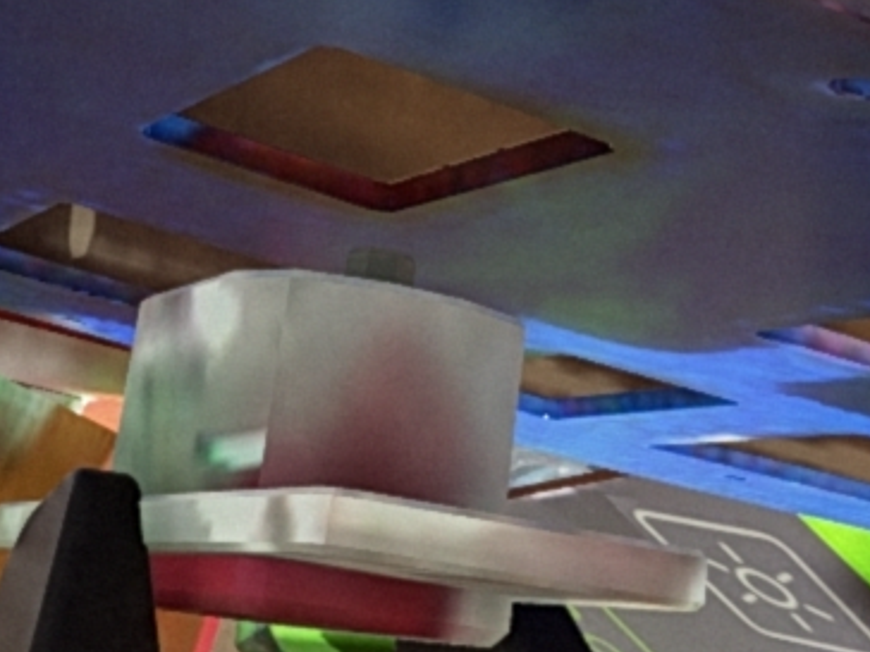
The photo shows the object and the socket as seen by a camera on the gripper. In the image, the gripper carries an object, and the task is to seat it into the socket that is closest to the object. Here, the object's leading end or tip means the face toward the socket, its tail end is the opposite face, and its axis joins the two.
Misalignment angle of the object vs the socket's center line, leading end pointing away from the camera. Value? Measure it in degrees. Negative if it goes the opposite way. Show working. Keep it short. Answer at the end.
If it were straight, the object would be seen about 79° from end-on
It's seen about 79° from end-on
Its tail end leans 79 - 79 = 0°
So: 0
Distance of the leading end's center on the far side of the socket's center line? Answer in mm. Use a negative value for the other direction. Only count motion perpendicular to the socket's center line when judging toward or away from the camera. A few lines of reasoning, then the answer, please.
Leading end at (333, 267), socket at (358, 137)
Gap along the axis ≈ 8.3 mm
Pushed straight in, it lands at (359, 144)
Its miss has a component of 6.6 px farther from the camera
Scale that way ≈ 3.86 px/mm
Offset = 6.6 / 3.86 = 1.7 mm
So: 1.7
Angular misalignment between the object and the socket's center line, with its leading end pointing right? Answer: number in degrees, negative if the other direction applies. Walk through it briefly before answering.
Leading end at (333, 267)
20 mm back along its center line: (288, 591)
If it were straight, that would be at (264, 587)
The difference has a component of 25.3 px right
At about 16.43 px/mm, that's 25.3 / 16.43 = 1.5 mm
Its tail end leans asin(1.5 / 20) = 4° that way, so its leading end points left
So: -4
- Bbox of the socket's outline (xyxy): [134, 42, 622, 209]
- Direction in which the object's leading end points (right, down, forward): [0.12, -0.93, 0.36]
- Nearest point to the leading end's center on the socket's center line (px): (331, 261)
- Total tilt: 4°
